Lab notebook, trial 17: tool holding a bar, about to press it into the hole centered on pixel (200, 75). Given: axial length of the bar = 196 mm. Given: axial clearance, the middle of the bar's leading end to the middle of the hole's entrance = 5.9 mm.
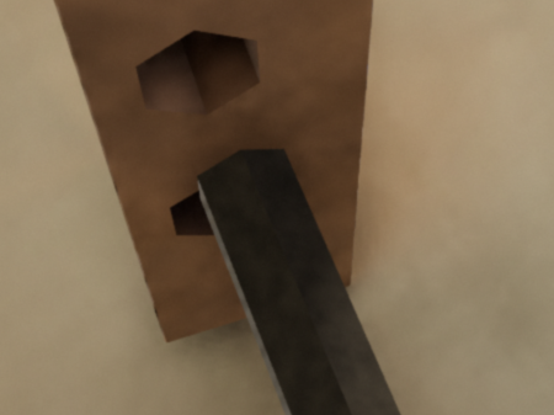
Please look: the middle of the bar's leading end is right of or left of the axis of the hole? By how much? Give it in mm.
1 mm right
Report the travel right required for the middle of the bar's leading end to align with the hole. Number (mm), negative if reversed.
-1
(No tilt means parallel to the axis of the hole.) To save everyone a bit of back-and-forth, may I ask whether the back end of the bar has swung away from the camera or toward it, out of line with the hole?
Away
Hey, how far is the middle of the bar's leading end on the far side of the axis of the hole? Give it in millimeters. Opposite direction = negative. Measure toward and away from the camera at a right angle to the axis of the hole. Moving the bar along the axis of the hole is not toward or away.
9
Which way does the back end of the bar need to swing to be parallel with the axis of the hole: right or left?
left
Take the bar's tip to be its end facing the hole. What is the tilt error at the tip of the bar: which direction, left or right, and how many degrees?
Left, 2.7°
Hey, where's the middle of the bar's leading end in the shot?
(241, 174)
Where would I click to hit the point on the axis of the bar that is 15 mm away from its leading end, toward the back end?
(296, 305)
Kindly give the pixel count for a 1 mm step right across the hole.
10.9
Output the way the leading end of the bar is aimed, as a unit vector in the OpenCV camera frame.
[-0.43, -0.84, 0.34]
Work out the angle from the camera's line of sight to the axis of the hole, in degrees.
50.9
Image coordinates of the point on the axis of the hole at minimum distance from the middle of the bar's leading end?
(217, 123)
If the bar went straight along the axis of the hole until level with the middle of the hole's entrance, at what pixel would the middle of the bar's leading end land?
(225, 128)
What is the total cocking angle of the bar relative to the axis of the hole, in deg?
7.2
